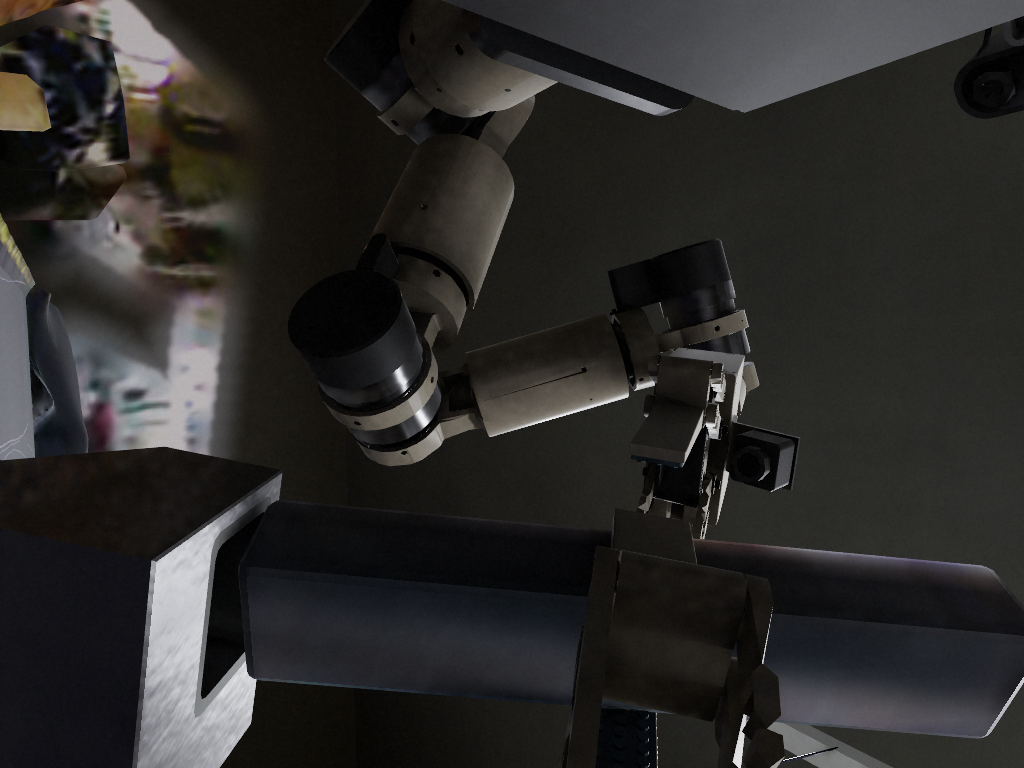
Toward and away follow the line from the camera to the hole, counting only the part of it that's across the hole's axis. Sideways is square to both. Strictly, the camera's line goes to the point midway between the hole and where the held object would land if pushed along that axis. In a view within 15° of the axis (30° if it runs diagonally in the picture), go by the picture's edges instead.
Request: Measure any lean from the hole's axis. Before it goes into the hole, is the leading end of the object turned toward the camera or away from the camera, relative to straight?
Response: toward
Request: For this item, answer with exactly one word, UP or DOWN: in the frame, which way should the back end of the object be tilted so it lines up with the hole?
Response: DOWN
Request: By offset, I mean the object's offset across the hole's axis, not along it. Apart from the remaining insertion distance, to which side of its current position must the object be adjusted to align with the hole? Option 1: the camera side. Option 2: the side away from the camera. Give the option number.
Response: 1
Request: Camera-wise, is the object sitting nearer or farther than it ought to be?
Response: farther
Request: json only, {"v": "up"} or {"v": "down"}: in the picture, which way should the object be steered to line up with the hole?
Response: {"v": "down"}
